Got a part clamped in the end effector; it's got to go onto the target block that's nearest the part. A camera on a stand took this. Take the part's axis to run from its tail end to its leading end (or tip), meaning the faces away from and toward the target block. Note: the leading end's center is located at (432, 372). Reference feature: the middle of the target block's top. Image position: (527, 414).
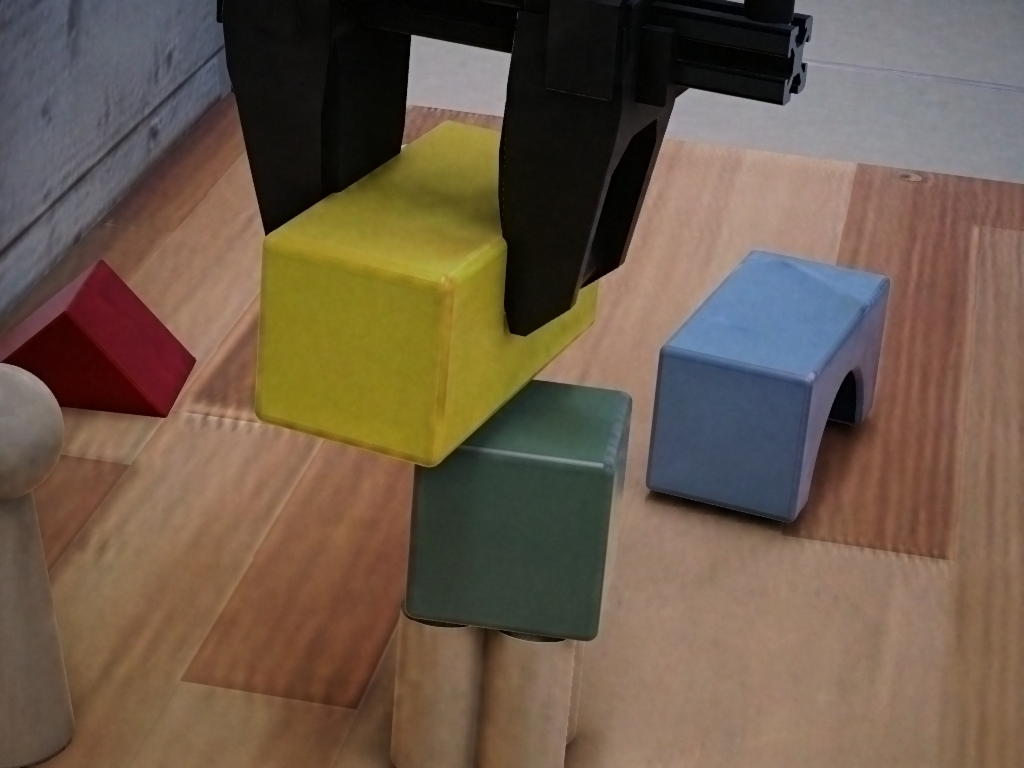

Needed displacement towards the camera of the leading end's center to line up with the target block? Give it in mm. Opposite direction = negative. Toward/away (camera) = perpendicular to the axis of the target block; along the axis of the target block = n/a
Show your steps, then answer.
Leading end at (432, 372), target block at (527, 414)
Gap along the axis ≈ 3.4 mm
Pushed straight on, it lands at (431, 393)
Its miss has a component of 13.3 px away from the camera
Scale that way ≈ 2.77 px/mm
Offset = 13.3 / 2.77 = 4.8 mm
Final answer: +4.8
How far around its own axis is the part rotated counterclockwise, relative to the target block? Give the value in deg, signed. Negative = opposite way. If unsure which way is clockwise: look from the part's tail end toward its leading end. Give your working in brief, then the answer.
Across its leading end, its midline runs from (346, 350) to (521, 395)
Matched to the target block, that would run from (338, 359) to (528, 386)
So it's rolled about 15° clockwise
Final answer: -15
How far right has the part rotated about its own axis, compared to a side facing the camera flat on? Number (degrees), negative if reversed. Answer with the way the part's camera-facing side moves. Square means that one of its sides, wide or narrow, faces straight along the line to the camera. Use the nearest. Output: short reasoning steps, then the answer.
Across its leading end, its midline runs from (346, 350) to (521, 395)
Square to the camera, that would run from (336, 365) to (529, 380)
So it's rolled about 23° left
Final answer: -23
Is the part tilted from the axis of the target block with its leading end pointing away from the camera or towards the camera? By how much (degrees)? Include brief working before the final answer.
If it were straight, the part would be seen about 66° from end-on
It's seen about 65° from end-on
Its tail end leans 66 - 65 = 1° towards the camera, so its leading end points away from the camera
Final answer: Away, 1°
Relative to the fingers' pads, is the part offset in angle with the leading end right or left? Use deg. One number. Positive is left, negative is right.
+1
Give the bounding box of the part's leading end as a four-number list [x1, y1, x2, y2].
[249, 285, 597, 474]
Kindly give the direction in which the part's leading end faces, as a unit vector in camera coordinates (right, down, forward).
[-0.08, 0.90, 0.42]
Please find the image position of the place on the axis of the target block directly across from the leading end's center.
(529, 393)
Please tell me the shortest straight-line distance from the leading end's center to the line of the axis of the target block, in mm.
15.2 mm
